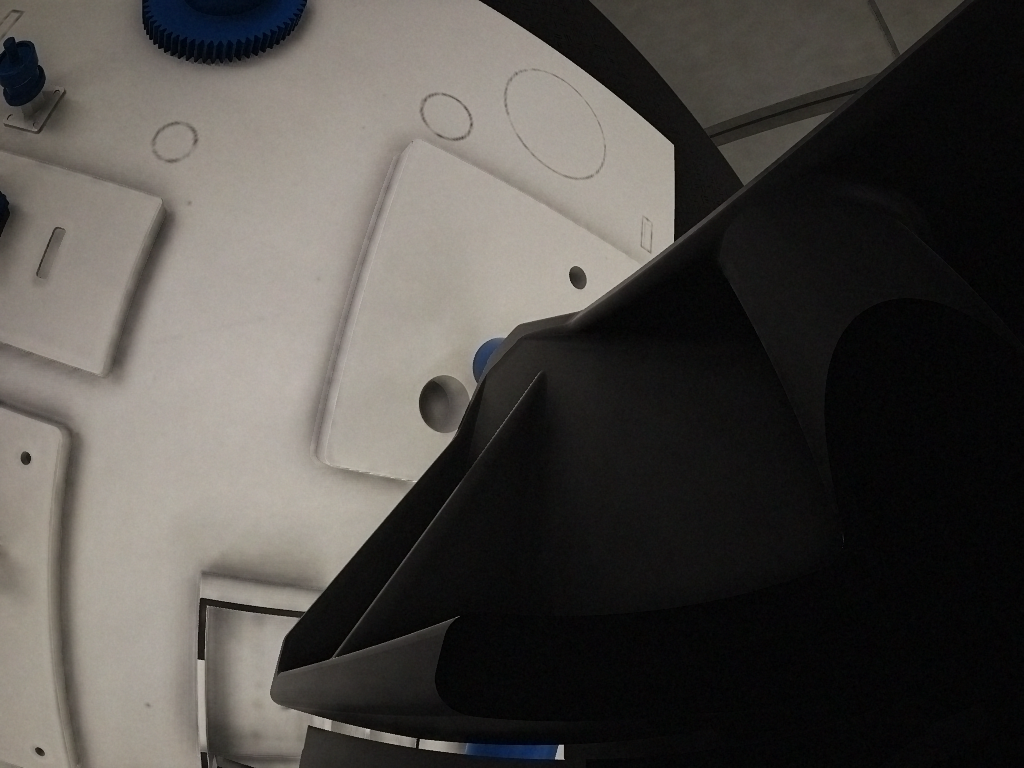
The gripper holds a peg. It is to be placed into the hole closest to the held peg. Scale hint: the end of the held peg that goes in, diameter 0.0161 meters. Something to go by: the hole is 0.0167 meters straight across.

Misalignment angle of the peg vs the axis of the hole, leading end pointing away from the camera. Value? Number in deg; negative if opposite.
+16
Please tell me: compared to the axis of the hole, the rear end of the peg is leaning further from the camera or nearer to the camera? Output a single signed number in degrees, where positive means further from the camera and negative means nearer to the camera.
-16
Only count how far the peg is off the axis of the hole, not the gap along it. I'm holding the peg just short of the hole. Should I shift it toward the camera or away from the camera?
I should shift it toward the camera.
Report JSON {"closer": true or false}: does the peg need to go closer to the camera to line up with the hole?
{"closer": true}
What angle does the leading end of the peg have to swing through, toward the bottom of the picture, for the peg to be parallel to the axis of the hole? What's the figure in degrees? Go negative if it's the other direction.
+8
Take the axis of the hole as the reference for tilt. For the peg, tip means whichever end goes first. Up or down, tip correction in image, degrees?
Down 8°
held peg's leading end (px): (500,366)
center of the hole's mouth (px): (445,403)
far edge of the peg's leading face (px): (527,364)
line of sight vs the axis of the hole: 27°
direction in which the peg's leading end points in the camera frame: [-0.34, -0.11, 0.93]
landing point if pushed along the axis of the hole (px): (469,372)
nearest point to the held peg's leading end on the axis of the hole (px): (474,401)
